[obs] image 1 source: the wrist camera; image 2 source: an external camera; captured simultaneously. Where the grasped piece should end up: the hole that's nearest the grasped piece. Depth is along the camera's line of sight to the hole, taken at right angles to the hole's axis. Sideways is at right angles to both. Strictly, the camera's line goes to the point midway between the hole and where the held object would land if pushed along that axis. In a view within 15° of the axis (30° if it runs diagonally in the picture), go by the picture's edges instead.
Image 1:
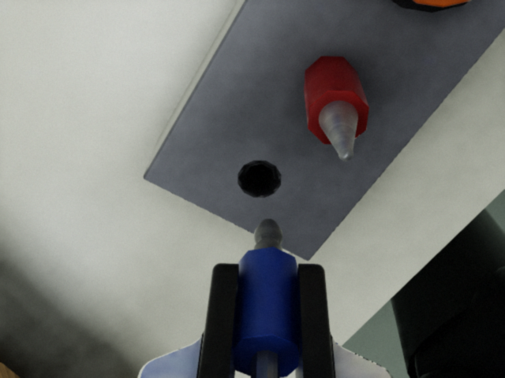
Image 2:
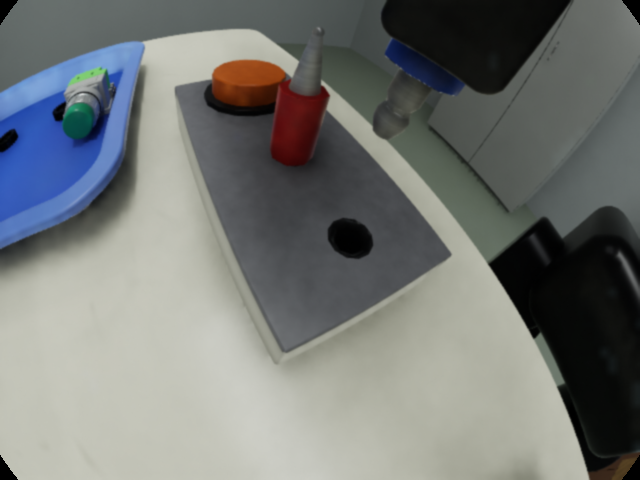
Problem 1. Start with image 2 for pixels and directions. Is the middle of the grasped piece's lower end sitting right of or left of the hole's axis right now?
Left

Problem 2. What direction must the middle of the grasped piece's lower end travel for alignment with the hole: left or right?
Right

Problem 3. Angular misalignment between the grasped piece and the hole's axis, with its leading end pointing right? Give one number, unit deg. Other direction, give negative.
-5.9

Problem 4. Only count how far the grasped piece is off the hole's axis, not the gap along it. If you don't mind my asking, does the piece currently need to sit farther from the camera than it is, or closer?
closer

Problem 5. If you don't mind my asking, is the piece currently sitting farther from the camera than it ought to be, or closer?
farther

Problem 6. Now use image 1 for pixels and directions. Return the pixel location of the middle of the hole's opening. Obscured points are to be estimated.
(259, 179)

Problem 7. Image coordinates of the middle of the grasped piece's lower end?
(268, 224)

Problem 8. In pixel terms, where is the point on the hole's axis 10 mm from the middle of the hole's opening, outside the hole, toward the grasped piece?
(258, 194)

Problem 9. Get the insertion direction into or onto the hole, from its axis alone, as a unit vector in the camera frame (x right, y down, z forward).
[0.03, -0.53, 0.85]

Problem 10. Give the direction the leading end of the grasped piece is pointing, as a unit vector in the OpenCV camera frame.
[0.04, -0.61, 0.79]

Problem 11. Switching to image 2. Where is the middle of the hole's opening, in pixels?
(350, 237)

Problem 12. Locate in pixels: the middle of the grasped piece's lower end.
(381, 133)

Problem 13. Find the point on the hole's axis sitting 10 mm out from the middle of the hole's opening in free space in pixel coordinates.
(361, 218)

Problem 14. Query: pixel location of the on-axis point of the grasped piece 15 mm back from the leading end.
(413, 82)

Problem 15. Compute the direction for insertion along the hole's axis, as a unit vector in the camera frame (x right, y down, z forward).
[-0.23, 0.54, 0.81]

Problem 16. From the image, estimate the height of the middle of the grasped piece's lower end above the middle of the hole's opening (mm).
35.0 mm

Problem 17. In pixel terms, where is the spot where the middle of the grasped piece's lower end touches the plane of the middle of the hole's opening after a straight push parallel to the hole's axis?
(339, 221)

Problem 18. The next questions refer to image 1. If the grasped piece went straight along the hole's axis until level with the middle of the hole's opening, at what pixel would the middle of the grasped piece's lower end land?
(269, 165)

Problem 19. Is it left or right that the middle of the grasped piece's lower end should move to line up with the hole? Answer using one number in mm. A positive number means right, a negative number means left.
-3.4

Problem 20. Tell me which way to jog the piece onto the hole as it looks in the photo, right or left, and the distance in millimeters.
Left, 3.4 millimeters
